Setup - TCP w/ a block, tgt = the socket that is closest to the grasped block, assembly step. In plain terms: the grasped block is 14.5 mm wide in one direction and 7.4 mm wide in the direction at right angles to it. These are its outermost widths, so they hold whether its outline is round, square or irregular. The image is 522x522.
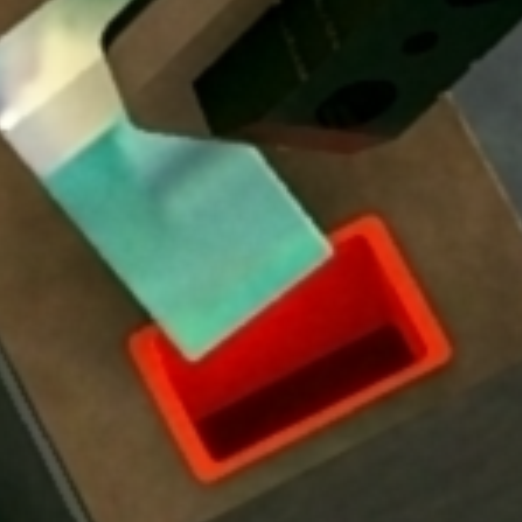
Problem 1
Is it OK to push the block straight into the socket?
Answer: No. Swing the block's tail end 10 degrees to the right and 7 degrees toward the viewer, pivoting on its leading end. Twist it 8 degrees clockwise, as seen from its tail end. Move the block 4 mm toward the viewer. Then slide it straight in.
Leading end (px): [241, 279]
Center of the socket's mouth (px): [289, 347]
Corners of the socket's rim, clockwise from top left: [147, 340], [363, 230], [431, 355], [214, 465]
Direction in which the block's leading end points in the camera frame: [0.37, 0.46, 0.81]
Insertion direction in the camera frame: [0.19, 0.42, 0.89]
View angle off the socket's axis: 24 degrees
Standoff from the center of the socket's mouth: 8 mm
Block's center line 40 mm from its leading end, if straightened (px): [162, 73]
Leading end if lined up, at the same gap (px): [274, 310]
